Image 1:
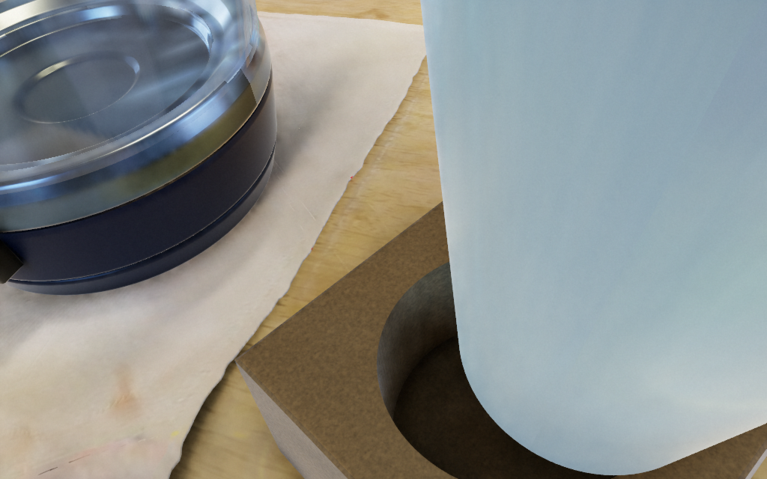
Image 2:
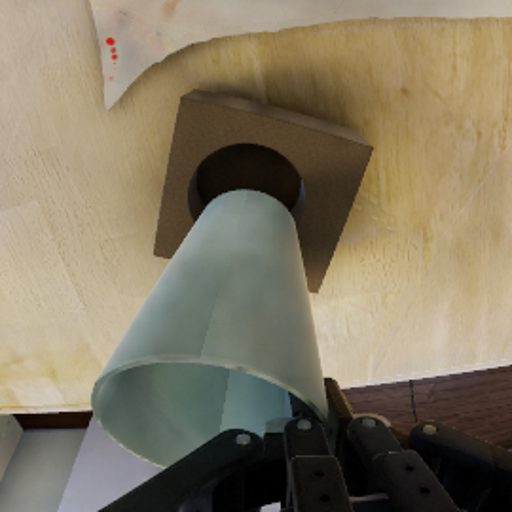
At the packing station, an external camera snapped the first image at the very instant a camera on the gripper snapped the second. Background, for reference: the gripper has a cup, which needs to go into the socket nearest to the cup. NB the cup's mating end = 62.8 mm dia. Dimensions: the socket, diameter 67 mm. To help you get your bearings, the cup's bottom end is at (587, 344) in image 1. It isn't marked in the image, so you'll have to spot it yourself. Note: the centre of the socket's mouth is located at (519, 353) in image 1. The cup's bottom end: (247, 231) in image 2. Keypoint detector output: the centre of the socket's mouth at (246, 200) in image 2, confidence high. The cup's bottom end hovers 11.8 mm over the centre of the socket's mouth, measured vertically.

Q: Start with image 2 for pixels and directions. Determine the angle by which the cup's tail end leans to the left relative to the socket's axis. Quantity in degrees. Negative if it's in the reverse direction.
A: 3
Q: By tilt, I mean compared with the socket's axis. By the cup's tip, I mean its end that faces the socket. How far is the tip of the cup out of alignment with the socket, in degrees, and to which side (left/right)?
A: 3 degrees, right
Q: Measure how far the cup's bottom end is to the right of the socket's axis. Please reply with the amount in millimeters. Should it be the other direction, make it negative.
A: 2.7
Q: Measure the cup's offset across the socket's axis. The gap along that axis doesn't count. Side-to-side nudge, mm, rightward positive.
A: -2.7 mm
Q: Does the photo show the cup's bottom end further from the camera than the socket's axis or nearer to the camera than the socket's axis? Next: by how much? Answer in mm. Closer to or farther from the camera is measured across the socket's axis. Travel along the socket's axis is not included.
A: further, 14.3 mm
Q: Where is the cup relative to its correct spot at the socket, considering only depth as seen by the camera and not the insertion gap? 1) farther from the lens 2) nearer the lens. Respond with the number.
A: 1
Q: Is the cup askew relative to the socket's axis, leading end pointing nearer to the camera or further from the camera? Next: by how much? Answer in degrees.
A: nearer, 10 degrees
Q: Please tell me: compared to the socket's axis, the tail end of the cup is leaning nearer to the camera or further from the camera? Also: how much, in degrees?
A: further, 10 degrees
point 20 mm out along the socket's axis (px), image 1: (522, 299)
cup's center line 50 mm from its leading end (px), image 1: (669, 193)
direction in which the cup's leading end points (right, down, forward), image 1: [0.01, 0.58, 0.81]
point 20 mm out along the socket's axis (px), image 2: (244, 212)
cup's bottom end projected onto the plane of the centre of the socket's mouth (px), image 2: (248, 223)
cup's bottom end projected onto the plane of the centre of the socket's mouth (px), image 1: (582, 375)
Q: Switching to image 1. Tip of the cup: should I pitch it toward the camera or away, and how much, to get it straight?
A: Toward, 7°
